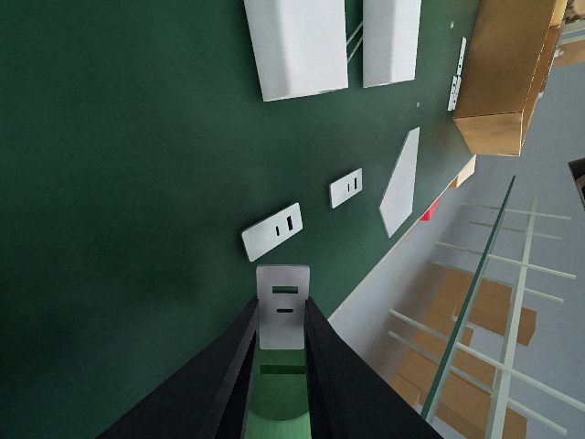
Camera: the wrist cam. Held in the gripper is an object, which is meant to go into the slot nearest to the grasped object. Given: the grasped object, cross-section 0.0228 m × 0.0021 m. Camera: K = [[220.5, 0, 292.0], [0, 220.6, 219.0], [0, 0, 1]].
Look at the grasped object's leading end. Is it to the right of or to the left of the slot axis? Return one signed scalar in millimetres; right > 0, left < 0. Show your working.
Leading end at (282,347), slot at (282,369)
Gap along the axis ≈ 18.2 mm
Pushed straight in, it lands at (282,374)
Its miss has a component of 0.3 px right
Scale that way ≈ 1.84 px/mm
Offset = 0.3 / 1.84 = 0.2 mm
Answer: 0.2
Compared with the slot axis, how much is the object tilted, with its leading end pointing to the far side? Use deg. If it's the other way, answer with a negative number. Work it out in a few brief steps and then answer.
Leading end at (282,347)
50 mm back along its center line: (283,267)
If it were straight, that would be at (281,260)
The difference has a component of 6.5 px to the near side
At about 1.11 px/mm, that's 6.5 / 1.11 = 5.9 mm
Its tail end leans asin(5.9 / 50) = 7° that way, so its leading end points to the far side
Answer: 7
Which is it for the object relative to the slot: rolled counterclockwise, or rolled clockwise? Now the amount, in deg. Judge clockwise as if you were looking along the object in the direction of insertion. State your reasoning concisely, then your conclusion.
Across its leading end, its midline runs from (260,347) to (304,347)
Matched to the slot, that would run from (260,347) to (304,348)
So it's rolled about 2° counterclockwise
Answer: 2° counterclockwise
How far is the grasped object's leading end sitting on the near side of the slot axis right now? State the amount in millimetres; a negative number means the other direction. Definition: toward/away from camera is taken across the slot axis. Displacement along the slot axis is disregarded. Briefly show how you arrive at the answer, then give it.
Leading end at (282,347), slot at (282,369)
Gap along the axis ≈ 18.2 mm
Pushed straight in, it lands at (282,374)
Its miss has a component of 4.6 px to the near side
Scale that way ≈ 1.75 px/mm
Offset = 4.6 / 1.75 = 2.6 mm
Answer: 2.6
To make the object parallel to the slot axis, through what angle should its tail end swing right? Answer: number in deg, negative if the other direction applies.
-1
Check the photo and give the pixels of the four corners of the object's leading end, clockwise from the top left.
(260,345), (304,345), (304,349), (260,349)
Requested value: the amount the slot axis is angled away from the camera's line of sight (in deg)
39
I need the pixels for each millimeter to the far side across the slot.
1.7
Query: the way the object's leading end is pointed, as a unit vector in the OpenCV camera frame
[-0.03, 0.92, 0.40]
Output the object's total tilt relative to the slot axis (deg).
7
